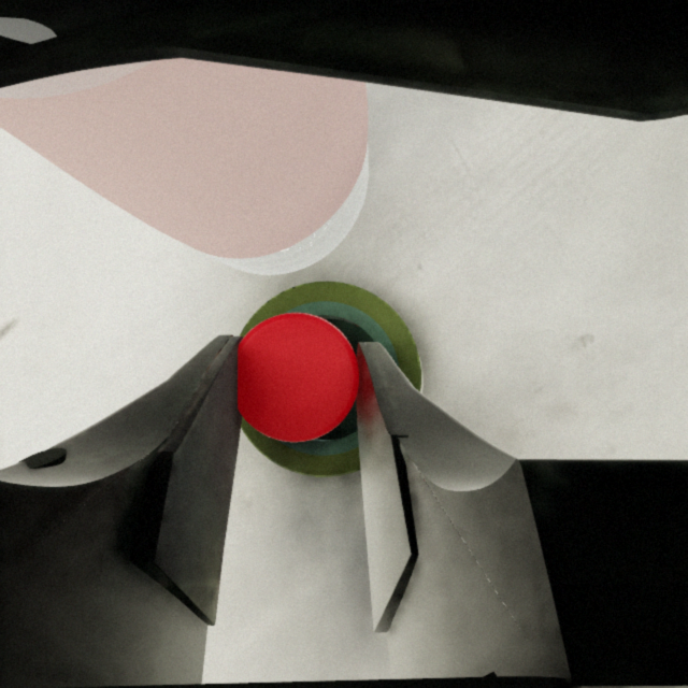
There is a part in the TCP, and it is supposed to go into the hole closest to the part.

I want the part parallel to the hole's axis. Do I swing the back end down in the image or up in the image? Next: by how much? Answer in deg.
up, 8.4 deg
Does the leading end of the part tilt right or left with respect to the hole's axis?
left
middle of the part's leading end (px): (296, 374)
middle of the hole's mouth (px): (322, 377)
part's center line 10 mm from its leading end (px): (294, 377)
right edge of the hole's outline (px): (385, 376)
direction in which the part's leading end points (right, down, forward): [-0.03, -0.04, 1.00]
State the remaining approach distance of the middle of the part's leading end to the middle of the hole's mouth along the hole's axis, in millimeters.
Hard to tell from nearly end-on: probably 0 to 16 mm. A look from the side would settle it.
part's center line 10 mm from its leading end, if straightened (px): (287, 371)
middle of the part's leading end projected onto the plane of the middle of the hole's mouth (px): (306, 376)
